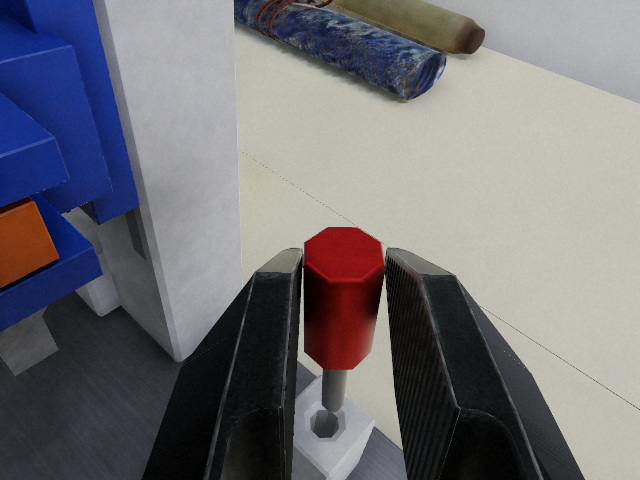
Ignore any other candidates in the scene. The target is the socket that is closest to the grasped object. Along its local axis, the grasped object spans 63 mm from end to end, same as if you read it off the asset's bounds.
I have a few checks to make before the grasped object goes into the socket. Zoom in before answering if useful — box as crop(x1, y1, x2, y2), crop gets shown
crop(250, 290, 440, 480)
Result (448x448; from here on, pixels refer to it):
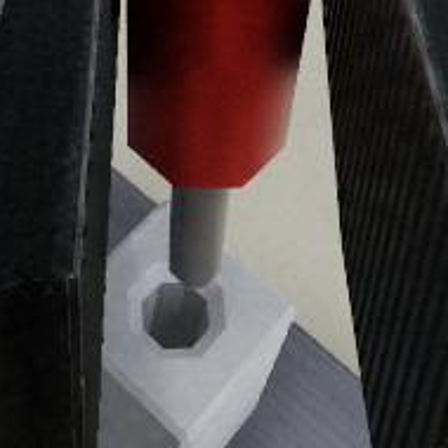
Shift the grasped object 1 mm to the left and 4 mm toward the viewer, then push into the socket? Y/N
No. That move goes the wrong way. Tilt the grasped object's tail end 5° to the right, pivoting on its lower end. Move the grasped object 1 mm to the left and 4 mm away from the viewer. Then slide it straight in.
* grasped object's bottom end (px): [192, 280]
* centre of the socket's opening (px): [176, 308]
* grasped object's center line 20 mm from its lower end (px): [199, 193]
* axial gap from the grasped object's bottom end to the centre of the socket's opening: 18 mm
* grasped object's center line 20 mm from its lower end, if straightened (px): [214, 195]
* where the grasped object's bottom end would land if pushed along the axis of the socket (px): [176, 342]
